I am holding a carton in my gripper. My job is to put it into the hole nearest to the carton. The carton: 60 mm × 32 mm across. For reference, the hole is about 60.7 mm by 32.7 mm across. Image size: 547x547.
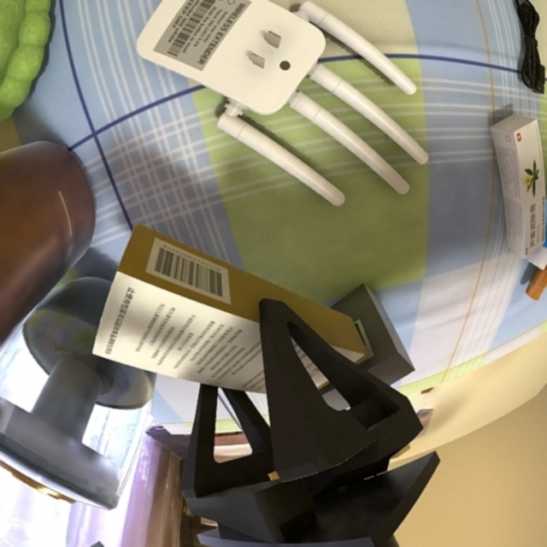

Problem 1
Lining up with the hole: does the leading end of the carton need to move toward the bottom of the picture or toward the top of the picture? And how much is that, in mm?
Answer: 0.6 mm up
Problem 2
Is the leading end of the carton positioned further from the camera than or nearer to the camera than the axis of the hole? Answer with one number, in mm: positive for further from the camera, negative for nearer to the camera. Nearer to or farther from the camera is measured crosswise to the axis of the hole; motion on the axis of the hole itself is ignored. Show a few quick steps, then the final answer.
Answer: Leading end at (327, 359), hole at (329, 359)
Gap along the axis ≈ 7.8 mm
Pushed straight in, it lands at (334, 364)
Its miss has a component of 6.6 px nearer to the camera
Scale that way ≈ 0.98 px/mm
Offset = 6.6 / 0.98 = 6.7 mm
=> -6.7
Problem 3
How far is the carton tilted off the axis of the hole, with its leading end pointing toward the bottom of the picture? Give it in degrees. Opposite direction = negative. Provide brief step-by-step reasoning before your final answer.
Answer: Leading end at (327, 359)
50 mm back along its center line: (271, 346)
If it were straight, that would be at (278, 325)
The difference has a component of 20.7 px toward the bottom of the picture
At about 1.71 px/mm, that's 20.7 / 1.71 = 12.1 mm
Its back end leans asin(12.1 / 50) = 14° that way, so its leading end points toward the top of the picture
=> -14
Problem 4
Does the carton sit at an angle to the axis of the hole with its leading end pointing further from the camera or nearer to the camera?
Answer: further
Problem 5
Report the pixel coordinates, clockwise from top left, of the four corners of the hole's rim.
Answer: (295, 362), (357, 322), (370, 355), (299, 395)
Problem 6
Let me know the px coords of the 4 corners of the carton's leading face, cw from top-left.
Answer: (294, 362), (351, 316), (369, 355), (304, 398)
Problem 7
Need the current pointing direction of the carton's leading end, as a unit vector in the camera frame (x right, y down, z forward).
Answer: [0.78, 0.36, 0.51]
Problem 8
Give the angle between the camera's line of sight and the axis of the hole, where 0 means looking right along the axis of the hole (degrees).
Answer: 45
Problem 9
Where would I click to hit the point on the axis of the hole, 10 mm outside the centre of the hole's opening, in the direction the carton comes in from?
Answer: (321, 354)
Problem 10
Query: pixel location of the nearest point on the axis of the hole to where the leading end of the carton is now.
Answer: (322, 355)
